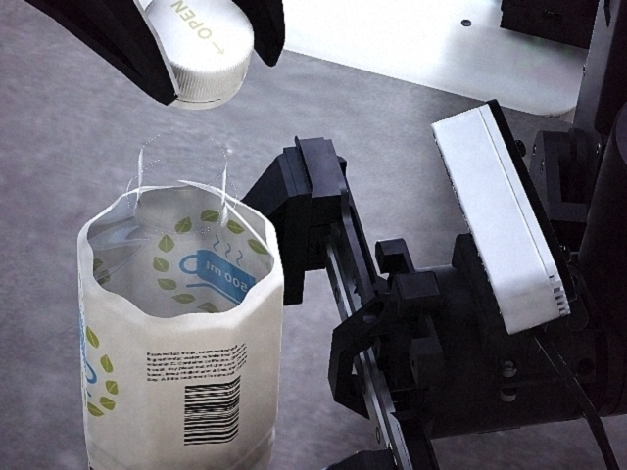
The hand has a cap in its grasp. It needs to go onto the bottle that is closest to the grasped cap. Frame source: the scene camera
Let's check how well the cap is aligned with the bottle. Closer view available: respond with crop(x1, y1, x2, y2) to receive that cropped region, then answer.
crop(20, 0, 330, 310)
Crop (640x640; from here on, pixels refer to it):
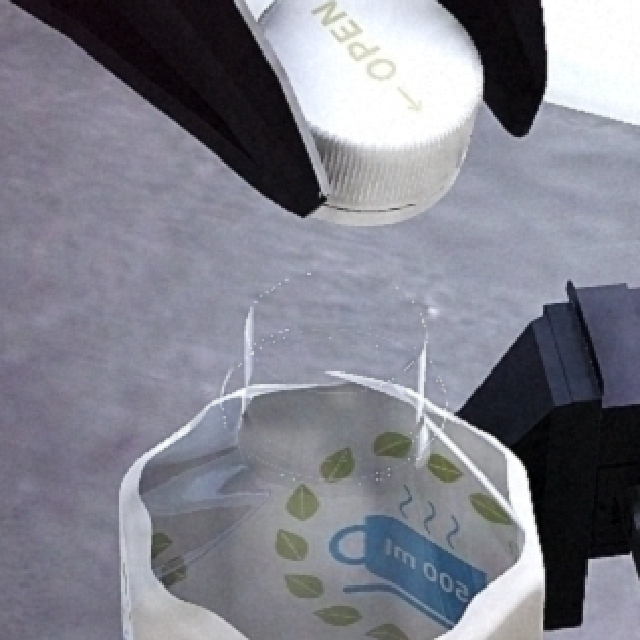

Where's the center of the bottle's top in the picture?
[336, 329]

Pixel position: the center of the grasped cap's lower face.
[349, 134]

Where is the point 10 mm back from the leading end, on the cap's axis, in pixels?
[362, 85]

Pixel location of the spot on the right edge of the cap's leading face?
[463, 149]

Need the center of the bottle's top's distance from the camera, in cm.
46.1 cm

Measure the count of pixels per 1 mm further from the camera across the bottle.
5.0

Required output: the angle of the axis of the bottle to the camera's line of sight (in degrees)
47 degrees

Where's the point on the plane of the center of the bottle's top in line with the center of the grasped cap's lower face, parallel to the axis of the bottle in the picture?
[343, 316]

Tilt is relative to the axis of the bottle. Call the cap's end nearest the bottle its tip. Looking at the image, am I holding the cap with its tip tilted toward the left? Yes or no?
Yes

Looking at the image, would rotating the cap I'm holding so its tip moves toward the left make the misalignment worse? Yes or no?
Yes

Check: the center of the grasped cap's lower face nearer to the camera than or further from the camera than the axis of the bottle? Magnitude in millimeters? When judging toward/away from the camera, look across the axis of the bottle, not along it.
Further, 3 mm

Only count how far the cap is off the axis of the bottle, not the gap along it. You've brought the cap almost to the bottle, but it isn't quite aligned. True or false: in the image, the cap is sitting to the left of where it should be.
False

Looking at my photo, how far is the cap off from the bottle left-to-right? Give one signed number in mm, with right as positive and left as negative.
+1 mm

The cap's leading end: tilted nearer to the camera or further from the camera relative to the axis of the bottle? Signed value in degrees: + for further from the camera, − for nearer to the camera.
11
